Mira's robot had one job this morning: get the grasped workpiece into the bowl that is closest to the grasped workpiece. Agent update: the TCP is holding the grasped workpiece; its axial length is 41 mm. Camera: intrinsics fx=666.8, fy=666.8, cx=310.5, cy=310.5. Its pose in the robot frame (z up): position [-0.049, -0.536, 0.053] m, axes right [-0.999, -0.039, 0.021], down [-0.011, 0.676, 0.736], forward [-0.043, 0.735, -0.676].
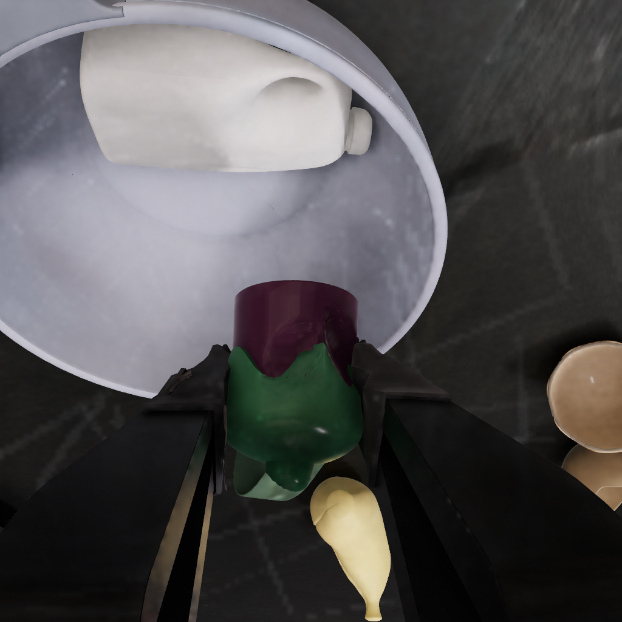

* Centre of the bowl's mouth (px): x=193, y=261
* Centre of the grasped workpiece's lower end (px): x=296, y=300
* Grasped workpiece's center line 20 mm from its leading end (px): x=293, y=389
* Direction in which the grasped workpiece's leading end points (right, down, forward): [0.02, -0.94, 0.33]
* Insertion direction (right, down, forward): [-0.02, -0.74, 0.68]
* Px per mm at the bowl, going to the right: 4.2
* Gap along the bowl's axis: 17 mm
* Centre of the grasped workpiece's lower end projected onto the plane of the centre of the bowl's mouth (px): x=296, y=248

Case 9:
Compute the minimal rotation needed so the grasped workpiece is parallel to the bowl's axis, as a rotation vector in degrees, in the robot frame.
[23, -2, 0]

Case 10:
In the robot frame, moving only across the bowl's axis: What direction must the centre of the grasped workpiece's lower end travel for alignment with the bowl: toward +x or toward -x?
+x

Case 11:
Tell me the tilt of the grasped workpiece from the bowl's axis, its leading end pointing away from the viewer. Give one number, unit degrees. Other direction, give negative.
-23.5

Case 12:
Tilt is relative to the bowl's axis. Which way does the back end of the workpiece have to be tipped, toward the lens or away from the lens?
Toward the lens

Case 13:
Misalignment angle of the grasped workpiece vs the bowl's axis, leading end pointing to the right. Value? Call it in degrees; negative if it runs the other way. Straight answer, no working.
-0.4

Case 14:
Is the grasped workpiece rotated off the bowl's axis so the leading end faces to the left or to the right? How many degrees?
0.4 deg left

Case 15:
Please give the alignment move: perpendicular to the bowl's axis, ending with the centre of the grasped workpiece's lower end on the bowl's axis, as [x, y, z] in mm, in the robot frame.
[24.4, 4.4, 0.0]

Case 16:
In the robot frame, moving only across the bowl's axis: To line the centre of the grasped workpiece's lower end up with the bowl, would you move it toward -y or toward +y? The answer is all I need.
+y

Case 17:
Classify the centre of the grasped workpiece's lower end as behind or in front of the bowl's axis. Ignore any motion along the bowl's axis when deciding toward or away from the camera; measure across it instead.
In front

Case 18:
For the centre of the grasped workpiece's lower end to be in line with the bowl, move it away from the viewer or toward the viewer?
Away
